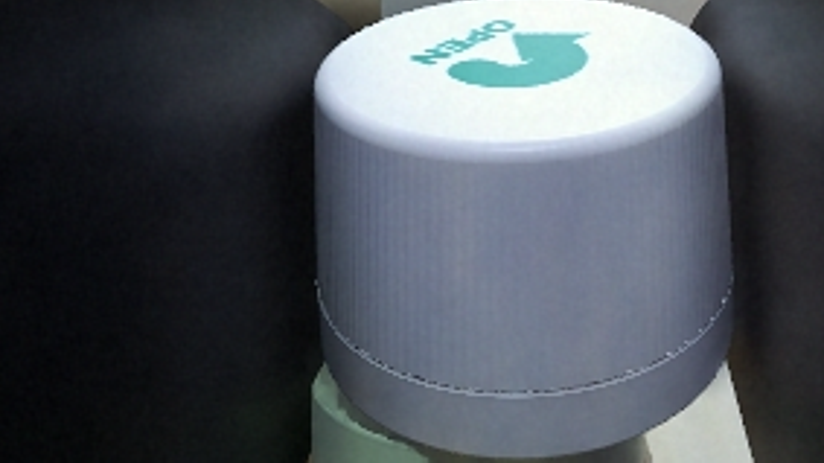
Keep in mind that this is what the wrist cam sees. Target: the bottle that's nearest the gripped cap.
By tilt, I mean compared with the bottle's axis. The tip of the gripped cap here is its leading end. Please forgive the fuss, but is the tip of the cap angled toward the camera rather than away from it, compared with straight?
No
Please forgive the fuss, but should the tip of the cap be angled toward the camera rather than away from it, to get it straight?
Yes
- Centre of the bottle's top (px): (477,354)
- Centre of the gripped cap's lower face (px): (526,309)
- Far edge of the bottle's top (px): (479,287)
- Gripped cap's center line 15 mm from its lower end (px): (519,125)
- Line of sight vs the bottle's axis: 65°
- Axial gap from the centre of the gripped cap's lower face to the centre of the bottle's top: 3 mm
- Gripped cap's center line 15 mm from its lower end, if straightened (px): (522,112)
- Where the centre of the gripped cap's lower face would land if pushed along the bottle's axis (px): (527,353)
